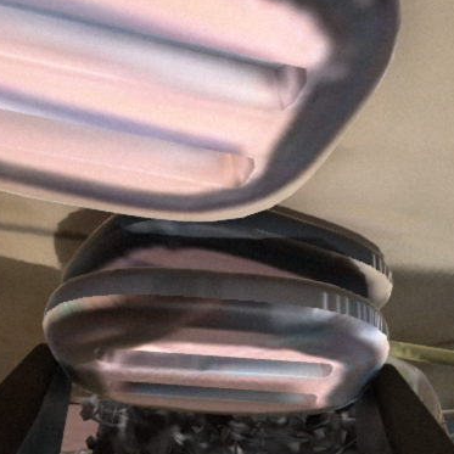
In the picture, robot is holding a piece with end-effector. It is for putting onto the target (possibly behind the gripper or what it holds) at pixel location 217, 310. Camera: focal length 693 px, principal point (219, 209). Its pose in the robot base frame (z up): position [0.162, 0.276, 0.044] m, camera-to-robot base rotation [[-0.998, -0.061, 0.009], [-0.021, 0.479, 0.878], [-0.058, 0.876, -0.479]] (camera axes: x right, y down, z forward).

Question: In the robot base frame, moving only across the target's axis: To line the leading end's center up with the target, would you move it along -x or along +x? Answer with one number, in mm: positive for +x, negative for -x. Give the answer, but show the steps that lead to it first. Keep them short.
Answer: Move right ≈ 0.0 mm, along [-1.00, 0.00, 0.00]
Move farther from the camera ≈ 4.5 mm, along [0.00, 1.00, 0.00]
x: 0.0 × -1.0 + 4.5 × 0.0 = 0.0 mm
Final answer: 0.0

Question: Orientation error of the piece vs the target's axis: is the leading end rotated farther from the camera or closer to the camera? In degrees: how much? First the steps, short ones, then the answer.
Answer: Leading end at (216, 331)
10 mm back along its center line: (211, 402)
If it were straight, that would be at (212, 402)
The difference has a component of 0.5 px closer to the camera
At about 1.74 px/mm, that's 0.5 / 1.74 = 0.3 mm
Its back end leans asin(0.3 / 10) = 2° that way, so its leading end points farther from the camera
Final answer: Farther, 2°

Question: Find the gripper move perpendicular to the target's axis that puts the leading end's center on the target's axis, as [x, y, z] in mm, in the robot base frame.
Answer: [0.0, 4.5, 0.0]

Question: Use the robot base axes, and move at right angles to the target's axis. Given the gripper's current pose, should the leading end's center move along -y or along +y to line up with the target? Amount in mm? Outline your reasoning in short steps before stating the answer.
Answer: Move right ≈ 0.0 mm, along [-1.00, 0.00, 0.00]
Move farther from the camera ≈ 4.5 mm, along [0.00, 1.00, 0.00]
y: 0.0 × 0.0 + 4.5 × 1.0 = 4.5 mm
Final answer: +y, 4.5 mm

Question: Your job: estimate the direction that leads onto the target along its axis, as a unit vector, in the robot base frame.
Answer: [0.00, 0.00, -1.00]

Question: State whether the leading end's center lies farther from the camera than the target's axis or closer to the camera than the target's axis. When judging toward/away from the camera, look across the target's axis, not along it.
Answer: Closer

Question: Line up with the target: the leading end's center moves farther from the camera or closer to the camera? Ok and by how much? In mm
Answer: Farther, 4.5 mm

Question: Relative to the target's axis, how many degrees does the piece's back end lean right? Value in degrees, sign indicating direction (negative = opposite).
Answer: -1

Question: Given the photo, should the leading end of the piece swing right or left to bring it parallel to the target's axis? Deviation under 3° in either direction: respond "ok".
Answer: ok

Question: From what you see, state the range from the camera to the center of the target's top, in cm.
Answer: 10.6 cm

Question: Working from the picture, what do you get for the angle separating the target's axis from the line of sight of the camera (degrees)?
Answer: 70°

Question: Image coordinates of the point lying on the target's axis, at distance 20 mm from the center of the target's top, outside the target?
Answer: (209, 447)

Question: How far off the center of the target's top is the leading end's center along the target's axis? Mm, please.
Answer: 4.9 mm

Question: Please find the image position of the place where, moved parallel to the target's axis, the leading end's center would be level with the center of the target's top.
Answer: (218, 299)
